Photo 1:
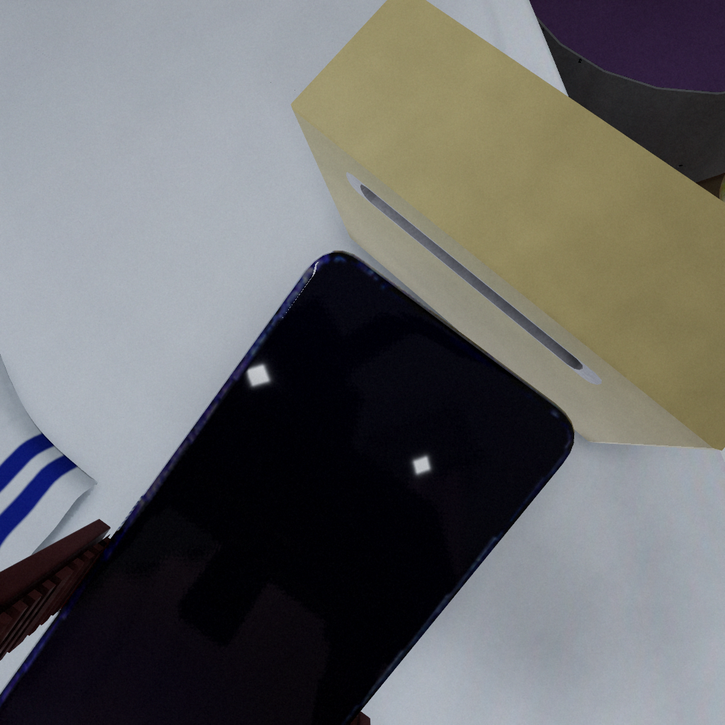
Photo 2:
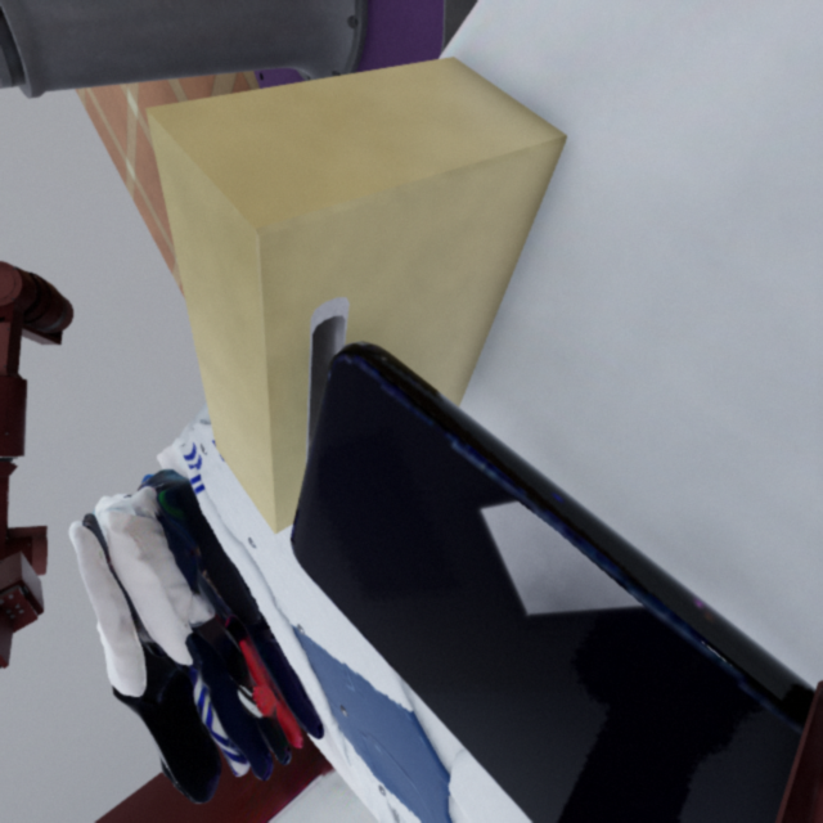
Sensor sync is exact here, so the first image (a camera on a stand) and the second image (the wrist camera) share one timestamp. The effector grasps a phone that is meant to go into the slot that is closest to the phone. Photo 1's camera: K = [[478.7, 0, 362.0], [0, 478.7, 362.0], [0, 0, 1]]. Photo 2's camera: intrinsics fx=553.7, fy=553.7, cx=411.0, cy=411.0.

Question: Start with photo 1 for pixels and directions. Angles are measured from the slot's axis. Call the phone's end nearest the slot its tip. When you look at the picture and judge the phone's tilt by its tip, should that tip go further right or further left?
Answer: The tip should go further right.
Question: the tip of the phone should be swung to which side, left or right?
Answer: right
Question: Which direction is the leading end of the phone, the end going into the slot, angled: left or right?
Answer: left
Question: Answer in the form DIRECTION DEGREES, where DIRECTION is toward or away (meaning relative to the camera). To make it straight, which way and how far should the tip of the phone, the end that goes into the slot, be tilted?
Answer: away 5.5
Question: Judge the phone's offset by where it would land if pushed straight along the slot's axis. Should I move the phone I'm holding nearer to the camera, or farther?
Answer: I should move it farther.
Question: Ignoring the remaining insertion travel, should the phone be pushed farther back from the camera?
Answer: Yes.
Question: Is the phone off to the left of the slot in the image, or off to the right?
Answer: It's off to the right.
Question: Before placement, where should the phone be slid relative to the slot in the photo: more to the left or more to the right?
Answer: It should be slid more to the left.
